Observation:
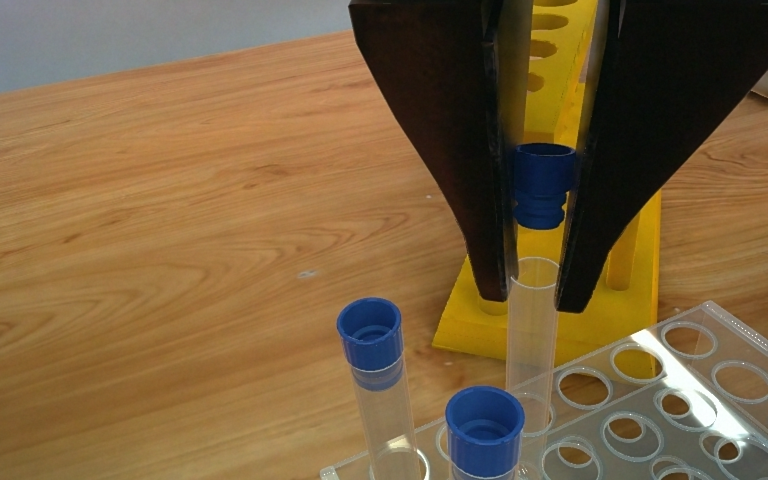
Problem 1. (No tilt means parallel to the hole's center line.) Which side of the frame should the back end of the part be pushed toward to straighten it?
Left
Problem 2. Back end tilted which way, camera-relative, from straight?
Away from the camera.
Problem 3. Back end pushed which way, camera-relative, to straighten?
Toward the camera.
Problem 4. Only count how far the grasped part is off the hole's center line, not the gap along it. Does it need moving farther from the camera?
No.
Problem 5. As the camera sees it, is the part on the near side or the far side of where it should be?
the far side
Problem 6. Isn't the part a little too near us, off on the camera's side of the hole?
No
